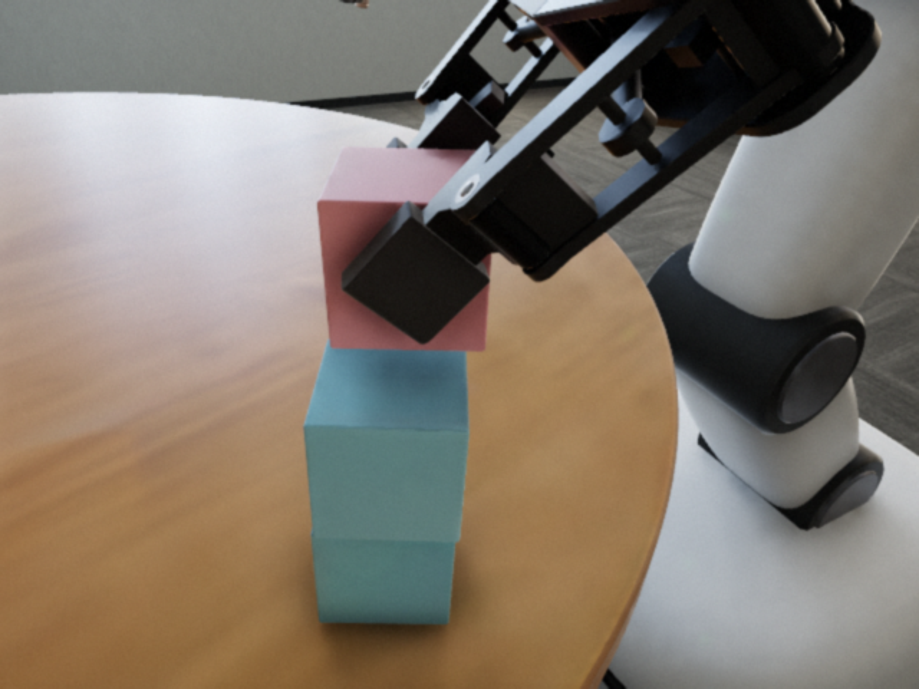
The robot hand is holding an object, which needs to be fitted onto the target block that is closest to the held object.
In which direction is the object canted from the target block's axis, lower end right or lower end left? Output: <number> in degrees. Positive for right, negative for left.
+1.5

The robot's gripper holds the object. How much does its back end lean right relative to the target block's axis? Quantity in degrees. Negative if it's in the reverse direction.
-1.5

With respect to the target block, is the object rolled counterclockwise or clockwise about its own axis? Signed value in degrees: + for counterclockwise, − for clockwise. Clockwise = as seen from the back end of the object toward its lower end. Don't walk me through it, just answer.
-0.4

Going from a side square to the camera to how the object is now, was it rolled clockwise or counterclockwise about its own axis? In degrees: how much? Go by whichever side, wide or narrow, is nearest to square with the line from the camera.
3.3 degrees clockwise

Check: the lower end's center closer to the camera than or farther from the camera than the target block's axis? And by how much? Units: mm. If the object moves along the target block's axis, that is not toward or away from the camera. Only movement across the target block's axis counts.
14 mm farther

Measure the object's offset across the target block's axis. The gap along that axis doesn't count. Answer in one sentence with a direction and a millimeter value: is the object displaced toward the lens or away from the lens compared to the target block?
It is displaced 14 mm away from the lens.

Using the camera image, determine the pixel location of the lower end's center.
(411, 311)

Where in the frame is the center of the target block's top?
(392, 379)

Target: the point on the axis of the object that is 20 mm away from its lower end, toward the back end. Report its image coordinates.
(411, 222)

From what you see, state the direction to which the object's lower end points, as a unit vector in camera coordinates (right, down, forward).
[-0.03, 0.83, 0.55]

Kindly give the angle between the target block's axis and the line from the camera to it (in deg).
53.4

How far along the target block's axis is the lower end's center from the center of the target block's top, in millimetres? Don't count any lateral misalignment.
8 mm
